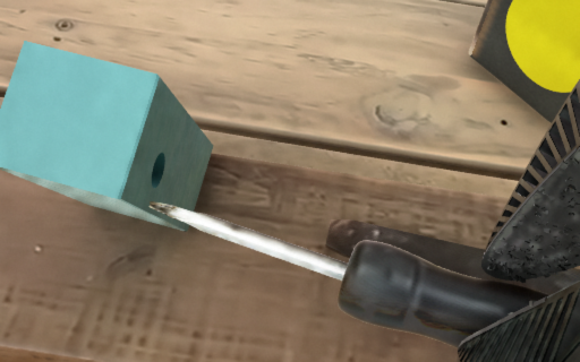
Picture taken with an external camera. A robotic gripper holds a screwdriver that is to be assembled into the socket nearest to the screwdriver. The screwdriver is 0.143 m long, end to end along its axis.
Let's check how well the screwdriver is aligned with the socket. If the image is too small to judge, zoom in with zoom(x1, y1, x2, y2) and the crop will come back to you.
zoom(120, 140, 280, 300)
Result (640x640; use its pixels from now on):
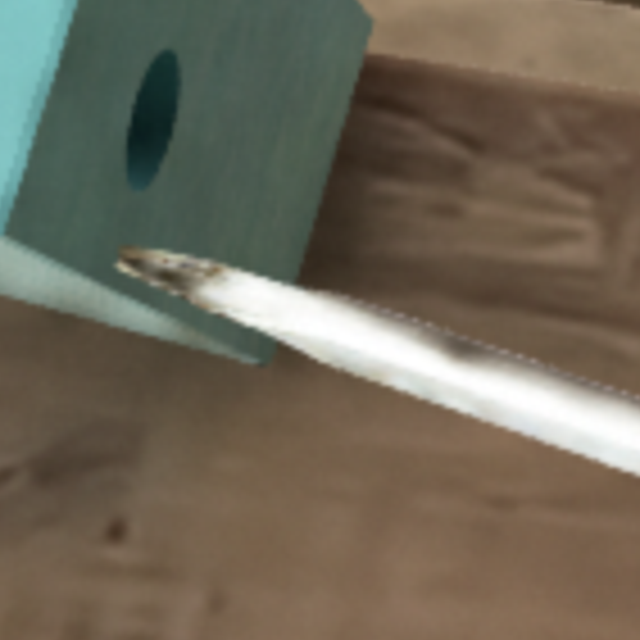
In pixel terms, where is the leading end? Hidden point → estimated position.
(117, 254)
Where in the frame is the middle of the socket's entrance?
(153, 121)
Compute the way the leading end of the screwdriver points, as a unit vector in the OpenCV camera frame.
[-0.93, -0.31, 0.18]
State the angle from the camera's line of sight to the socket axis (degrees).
73 degrees
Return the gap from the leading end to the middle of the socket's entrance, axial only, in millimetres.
0.8 mm
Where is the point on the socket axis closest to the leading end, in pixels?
(165, 124)
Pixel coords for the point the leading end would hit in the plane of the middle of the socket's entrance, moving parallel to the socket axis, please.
(105, 251)
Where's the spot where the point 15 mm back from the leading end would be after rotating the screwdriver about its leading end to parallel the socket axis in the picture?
(343, 316)
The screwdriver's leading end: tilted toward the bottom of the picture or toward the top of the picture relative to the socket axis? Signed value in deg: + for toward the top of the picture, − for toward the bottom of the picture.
4
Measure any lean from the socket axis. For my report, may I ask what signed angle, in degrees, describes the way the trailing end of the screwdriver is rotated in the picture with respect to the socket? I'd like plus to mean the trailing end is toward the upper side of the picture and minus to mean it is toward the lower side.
-4°
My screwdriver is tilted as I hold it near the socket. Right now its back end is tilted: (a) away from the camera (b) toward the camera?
b
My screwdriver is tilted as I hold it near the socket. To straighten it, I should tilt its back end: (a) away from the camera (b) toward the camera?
a
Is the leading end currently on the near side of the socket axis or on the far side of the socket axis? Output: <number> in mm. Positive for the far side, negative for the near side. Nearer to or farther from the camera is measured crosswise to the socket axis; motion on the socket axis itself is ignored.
-2.2
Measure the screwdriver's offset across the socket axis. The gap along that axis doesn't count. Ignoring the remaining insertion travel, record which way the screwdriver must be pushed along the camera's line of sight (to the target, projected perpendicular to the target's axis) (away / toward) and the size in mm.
Away, 2.2 mm
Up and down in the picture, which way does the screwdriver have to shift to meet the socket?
Up
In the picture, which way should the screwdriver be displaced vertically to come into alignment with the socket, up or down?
Up
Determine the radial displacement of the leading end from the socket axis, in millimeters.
9.0 mm
